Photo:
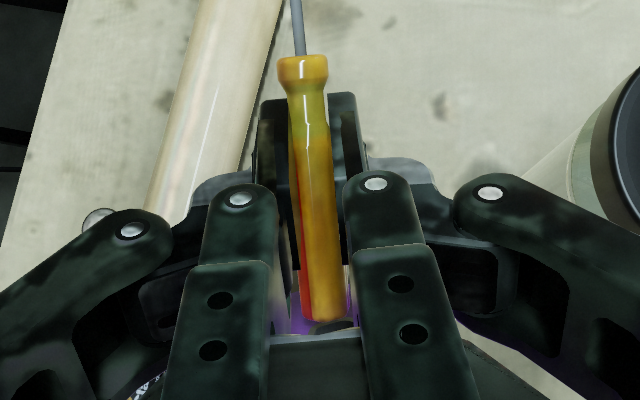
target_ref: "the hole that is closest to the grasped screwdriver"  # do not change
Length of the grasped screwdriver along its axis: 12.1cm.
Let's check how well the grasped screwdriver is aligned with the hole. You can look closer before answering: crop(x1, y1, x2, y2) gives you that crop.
crop(220, 140, 480, 400)
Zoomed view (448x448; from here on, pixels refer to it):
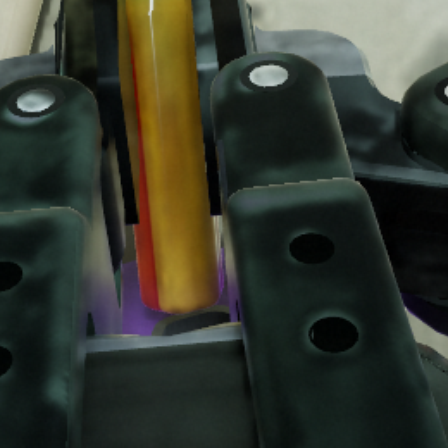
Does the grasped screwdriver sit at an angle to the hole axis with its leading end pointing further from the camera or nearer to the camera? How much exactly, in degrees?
7° nearer
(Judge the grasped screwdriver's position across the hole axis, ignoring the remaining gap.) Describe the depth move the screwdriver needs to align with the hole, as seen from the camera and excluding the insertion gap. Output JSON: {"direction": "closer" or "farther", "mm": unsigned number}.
{"direction": "closer", "mm": 5}
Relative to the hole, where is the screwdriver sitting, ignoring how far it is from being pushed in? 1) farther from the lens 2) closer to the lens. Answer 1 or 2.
1
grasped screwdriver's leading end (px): [183, 300]
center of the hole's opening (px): [209, 338]
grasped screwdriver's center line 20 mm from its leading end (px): [169, 162]
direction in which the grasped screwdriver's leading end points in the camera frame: [0.09, 0.97, 0.22]
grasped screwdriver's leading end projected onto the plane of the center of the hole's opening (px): [185, 323]
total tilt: 7°
